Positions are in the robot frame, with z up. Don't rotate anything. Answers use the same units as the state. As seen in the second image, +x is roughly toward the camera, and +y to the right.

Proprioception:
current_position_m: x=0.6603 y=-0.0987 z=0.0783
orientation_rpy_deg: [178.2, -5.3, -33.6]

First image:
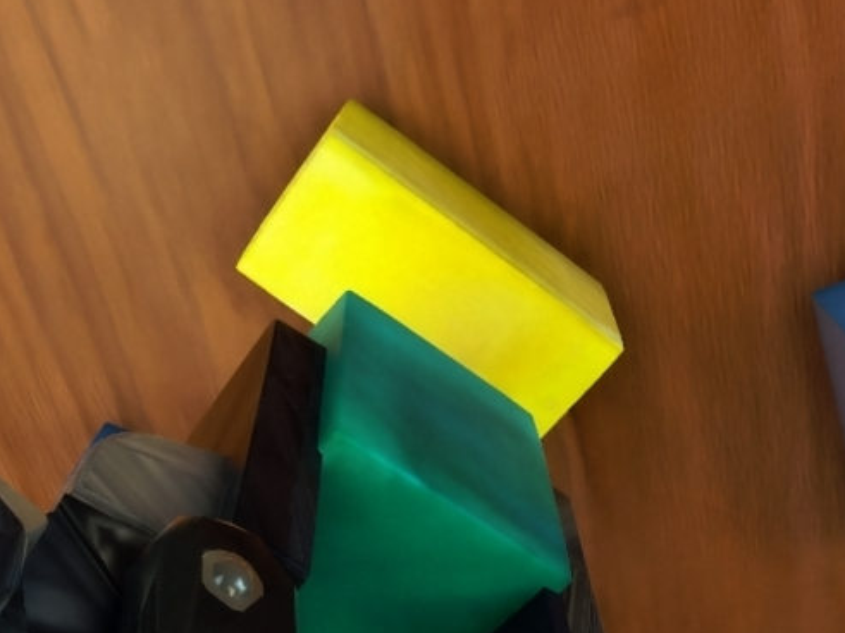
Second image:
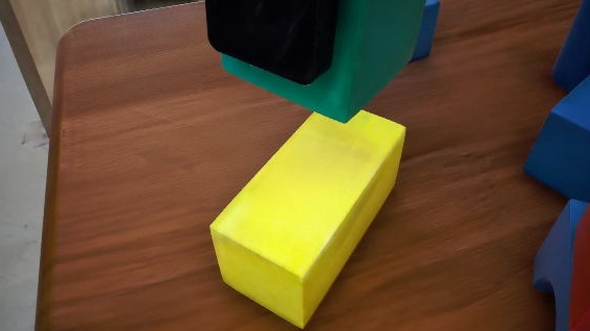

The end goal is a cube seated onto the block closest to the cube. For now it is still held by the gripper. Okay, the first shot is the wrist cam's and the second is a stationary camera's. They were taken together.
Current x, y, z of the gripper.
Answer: x=0.6603 y=-0.0987 z=0.0783
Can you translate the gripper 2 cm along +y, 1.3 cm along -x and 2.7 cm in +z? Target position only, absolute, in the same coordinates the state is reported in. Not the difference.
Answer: x=0.6473 y=-0.0787 z=0.1053
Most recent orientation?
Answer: [178.2, -5.3, -33.6]
